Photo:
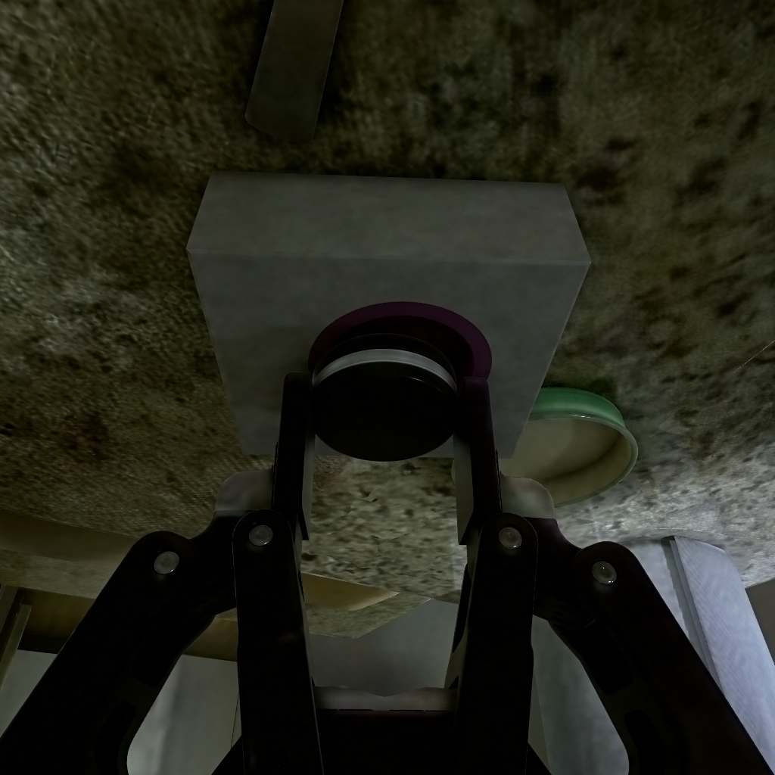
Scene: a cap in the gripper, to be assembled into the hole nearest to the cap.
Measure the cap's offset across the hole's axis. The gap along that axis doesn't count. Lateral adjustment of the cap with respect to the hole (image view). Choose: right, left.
Right
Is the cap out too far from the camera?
Yes
